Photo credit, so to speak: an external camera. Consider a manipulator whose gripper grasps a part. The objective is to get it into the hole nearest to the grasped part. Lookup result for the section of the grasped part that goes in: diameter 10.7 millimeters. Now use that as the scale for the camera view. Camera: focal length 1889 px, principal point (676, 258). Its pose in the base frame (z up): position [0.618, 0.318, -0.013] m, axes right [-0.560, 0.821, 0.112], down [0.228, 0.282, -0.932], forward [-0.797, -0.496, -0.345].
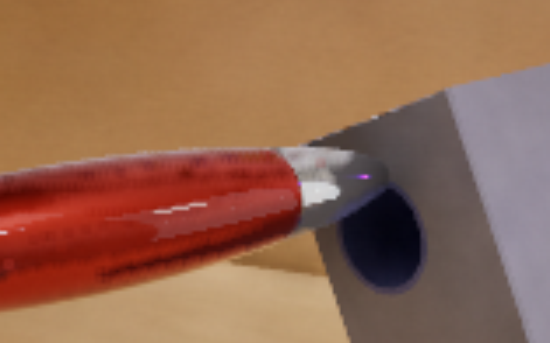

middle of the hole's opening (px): (380, 235)
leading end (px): (380, 175)
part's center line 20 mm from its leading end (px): (235, 202)
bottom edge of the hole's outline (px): (397, 287)
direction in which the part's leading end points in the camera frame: [0.63, -0.17, 0.76]

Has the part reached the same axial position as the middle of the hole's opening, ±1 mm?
yes
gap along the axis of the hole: 0.5 mm
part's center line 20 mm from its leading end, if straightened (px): (247, 212)
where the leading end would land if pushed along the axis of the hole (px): (383, 174)

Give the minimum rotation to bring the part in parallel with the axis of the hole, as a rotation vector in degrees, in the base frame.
[0, 2, 5]

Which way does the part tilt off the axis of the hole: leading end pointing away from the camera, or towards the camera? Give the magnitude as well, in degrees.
4 deg towards

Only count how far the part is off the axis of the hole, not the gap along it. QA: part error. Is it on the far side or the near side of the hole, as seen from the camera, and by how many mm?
Near side, 3.3 mm

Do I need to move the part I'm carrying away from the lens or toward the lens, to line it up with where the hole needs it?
I need to move it away from the lens.

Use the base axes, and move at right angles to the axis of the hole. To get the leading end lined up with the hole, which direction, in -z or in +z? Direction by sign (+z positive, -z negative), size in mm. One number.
-7.3

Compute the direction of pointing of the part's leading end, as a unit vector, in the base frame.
[-1.00, 0.10, -0.03]

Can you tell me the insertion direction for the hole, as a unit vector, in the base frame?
[-1.00, 0.00, 0.00]

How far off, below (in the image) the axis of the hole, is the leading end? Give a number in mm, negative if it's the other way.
-6.5

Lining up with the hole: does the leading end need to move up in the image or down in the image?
down

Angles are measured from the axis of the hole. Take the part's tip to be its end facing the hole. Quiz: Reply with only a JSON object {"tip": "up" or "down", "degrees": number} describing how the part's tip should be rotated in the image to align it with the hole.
{"tip": "up", "degrees": 4}

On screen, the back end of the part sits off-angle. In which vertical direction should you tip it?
Down
